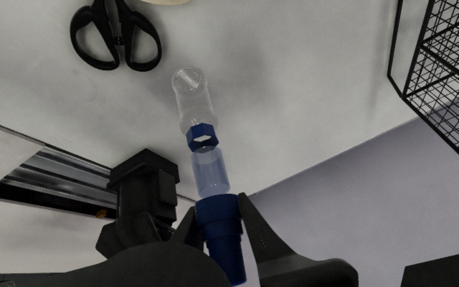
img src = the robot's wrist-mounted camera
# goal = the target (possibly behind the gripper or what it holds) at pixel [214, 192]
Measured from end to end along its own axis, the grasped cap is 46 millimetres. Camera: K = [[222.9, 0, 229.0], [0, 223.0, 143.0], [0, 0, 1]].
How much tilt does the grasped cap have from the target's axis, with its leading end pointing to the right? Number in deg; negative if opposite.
4
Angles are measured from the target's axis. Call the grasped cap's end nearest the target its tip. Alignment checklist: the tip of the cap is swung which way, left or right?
right
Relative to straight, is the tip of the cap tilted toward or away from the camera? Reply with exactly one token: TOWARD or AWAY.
TOWARD
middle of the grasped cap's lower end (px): [217, 201]
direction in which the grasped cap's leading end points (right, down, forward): [-0.19, -0.85, 0.49]
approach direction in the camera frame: [-0.25, -0.77, 0.58]
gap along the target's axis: 5.5 mm
